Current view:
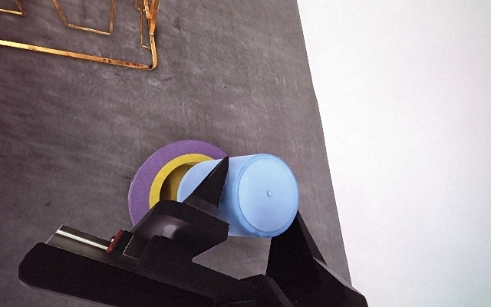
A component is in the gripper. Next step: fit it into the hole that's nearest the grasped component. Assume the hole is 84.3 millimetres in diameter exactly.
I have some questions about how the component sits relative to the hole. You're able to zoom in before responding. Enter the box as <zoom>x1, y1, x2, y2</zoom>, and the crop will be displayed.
<zoom>90, 97, 300, 307</zoom>
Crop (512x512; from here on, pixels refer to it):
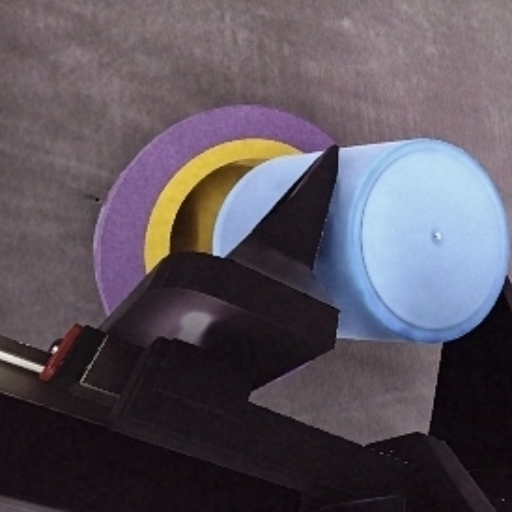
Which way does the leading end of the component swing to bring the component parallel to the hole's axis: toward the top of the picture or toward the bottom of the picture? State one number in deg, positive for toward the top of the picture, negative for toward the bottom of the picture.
2
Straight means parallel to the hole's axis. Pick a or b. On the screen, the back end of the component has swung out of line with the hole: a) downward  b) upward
b
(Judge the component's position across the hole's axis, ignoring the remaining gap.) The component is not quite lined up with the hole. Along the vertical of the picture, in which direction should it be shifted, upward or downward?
Downward
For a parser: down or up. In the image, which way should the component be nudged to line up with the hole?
down
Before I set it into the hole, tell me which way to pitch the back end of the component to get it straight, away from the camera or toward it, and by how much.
Away from the camera by 3°
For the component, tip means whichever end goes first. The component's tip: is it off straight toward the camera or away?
Away, by 3°.
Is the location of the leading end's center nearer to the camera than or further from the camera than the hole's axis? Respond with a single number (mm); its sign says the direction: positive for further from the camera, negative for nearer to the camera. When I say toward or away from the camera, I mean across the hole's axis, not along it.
13.2
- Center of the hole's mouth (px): (259, 239)
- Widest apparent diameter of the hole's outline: 173 px
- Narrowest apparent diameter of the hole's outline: 159 px
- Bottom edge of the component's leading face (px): (292, 333)
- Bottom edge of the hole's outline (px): (246, 327)
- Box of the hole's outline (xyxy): [169, 158, 332, 327]
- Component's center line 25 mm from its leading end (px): (323, 239)
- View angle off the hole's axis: 19°
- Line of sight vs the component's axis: 21°
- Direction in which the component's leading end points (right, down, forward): [-0.50, 0.20, 0.84]
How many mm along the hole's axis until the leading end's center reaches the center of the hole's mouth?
Hard to tell at this size: probably 7 to 32 mm. A closer look would help.
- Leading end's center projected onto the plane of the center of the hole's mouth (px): (284, 238)
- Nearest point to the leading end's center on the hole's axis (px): (276, 241)
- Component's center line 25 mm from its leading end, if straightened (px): (326, 242)
